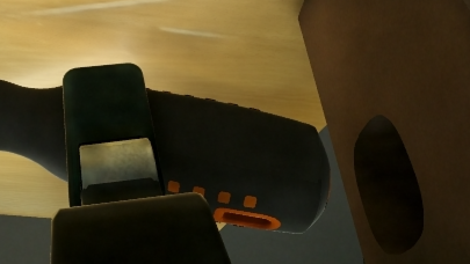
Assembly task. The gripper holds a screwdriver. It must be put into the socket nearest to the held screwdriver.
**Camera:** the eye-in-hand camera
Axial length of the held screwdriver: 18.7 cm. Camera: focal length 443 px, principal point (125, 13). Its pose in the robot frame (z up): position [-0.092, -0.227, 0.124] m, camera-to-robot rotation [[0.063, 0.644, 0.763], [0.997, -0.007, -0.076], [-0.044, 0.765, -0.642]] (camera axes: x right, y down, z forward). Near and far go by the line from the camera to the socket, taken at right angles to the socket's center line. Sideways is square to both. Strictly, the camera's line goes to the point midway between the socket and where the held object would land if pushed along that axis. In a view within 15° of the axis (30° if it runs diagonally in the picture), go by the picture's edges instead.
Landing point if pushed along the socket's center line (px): (390, 184)
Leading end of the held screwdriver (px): (326, 183)

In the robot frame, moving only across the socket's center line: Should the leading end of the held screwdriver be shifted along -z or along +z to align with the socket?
-z

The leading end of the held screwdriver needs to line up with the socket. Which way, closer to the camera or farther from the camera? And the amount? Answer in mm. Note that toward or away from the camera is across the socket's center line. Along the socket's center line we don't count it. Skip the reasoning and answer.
Farther, 4 mm

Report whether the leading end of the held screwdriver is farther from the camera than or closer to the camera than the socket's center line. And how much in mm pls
Closer, 4 mm
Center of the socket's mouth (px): (383, 183)
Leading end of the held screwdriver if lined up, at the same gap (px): (321, 182)
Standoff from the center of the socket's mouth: 17 mm
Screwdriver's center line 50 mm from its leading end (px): (146, 145)

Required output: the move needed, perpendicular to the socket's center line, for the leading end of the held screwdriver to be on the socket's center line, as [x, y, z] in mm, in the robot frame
[3.8, 0.0, -1.6]

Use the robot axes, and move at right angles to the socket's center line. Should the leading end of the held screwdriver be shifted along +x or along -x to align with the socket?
+x

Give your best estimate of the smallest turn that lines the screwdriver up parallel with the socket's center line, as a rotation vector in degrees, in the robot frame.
[-11, 0, 1]

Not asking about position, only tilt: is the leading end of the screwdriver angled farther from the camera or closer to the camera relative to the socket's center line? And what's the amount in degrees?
Closer, 2°

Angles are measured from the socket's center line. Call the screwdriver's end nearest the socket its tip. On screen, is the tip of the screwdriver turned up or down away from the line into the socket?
down

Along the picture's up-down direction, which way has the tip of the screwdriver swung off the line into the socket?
Downward
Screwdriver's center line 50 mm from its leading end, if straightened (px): (143, 179)
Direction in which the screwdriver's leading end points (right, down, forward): [0.97, 0.15, -0.18]
